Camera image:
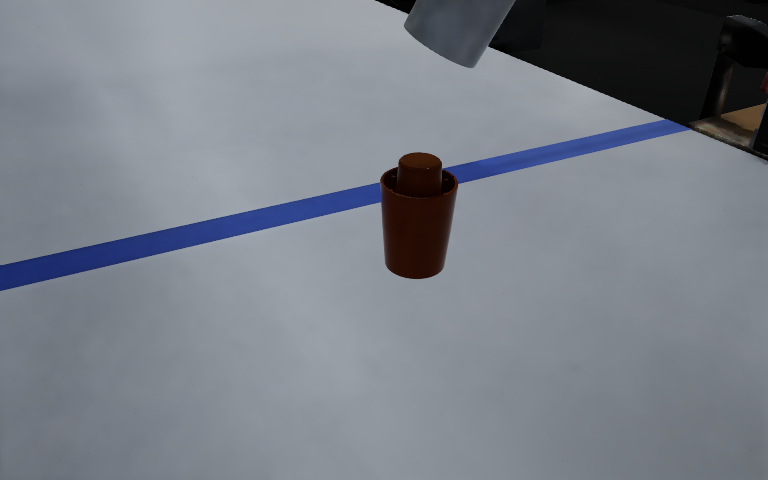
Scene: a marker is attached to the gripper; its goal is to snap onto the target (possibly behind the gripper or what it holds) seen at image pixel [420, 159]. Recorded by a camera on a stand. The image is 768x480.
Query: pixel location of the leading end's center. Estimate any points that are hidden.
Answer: x=439, y=46

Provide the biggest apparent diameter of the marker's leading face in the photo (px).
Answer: 83 px

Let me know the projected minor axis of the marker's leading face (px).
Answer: 14 px

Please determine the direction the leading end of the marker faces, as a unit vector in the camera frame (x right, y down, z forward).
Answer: [-0.48, 0.77, 0.43]

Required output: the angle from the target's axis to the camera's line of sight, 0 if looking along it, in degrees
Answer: 66 deg

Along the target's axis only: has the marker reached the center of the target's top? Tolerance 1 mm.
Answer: no

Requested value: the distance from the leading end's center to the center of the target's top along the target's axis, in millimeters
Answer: 25.2 mm

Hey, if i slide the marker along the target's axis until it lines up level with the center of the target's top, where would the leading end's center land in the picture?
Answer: x=432, y=156

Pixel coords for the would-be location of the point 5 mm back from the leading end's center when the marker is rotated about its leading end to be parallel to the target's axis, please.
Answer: x=440, y=22

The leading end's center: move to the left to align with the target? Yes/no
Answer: yes

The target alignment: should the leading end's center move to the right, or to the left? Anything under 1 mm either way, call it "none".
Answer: left

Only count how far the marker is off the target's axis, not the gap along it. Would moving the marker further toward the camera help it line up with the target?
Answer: Yes

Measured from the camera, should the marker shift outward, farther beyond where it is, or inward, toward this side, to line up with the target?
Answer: Inward

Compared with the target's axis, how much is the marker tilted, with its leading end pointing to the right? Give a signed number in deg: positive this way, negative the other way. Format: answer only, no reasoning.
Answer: -27

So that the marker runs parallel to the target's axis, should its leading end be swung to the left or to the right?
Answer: right

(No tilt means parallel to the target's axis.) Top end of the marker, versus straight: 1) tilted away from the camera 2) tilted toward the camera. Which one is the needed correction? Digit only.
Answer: 2

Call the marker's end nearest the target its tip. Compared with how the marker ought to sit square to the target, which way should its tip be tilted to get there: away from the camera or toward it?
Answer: Away from the camera

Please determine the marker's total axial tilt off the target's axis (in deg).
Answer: 27 deg
